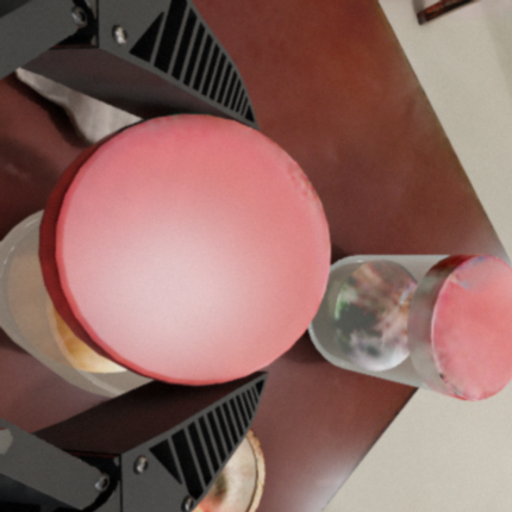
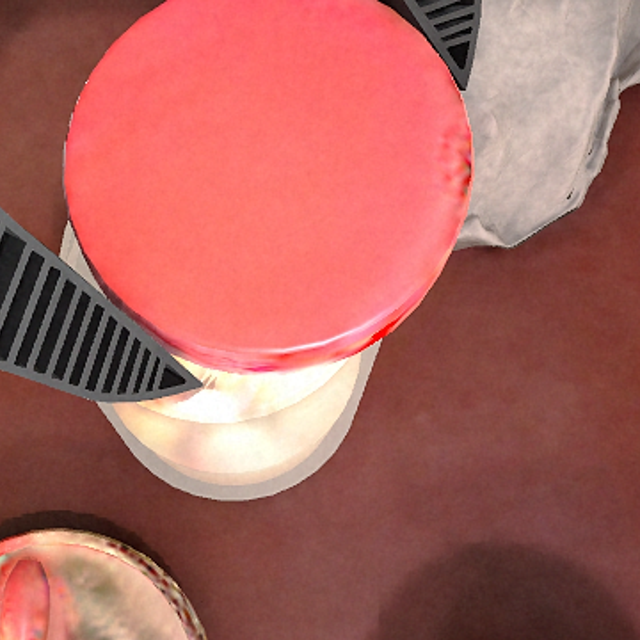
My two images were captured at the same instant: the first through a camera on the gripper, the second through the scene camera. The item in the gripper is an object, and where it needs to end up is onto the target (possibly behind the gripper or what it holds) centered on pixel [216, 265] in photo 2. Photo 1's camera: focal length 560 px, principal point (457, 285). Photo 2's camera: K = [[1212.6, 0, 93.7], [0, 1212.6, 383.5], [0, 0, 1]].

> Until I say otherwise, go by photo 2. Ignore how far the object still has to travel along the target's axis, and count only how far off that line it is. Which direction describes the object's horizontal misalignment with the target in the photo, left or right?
Right
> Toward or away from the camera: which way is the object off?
Away from the camera
